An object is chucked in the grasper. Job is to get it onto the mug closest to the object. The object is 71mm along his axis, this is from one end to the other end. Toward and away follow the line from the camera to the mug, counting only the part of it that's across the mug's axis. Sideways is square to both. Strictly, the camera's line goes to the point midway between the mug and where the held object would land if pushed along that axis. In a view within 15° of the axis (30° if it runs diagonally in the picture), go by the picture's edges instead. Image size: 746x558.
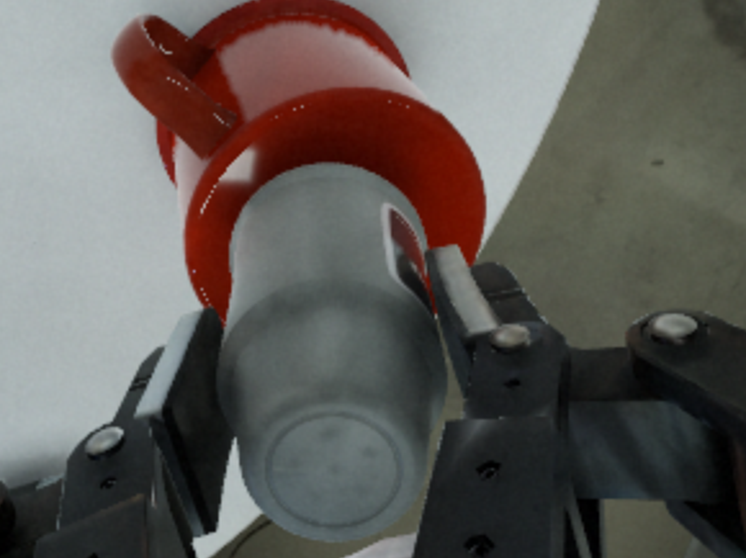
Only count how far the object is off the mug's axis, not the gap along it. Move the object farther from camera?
Yes

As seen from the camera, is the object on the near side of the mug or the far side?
near

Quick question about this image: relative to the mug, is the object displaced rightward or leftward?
It's displaced leftward.
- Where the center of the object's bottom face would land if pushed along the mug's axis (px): [318, 228]
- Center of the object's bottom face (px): [328, 252]

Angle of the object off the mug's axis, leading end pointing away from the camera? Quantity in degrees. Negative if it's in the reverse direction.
12

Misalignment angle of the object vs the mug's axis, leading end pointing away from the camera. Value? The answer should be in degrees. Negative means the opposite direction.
12
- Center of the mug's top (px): [341, 241]

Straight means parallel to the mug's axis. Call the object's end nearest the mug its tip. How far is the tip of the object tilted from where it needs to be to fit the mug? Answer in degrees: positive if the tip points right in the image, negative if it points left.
+9°

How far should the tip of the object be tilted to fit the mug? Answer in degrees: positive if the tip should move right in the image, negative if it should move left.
-9°
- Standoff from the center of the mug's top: 11.0 mm
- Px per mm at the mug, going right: 4.0
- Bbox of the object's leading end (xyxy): [231, 162, 425, 338]
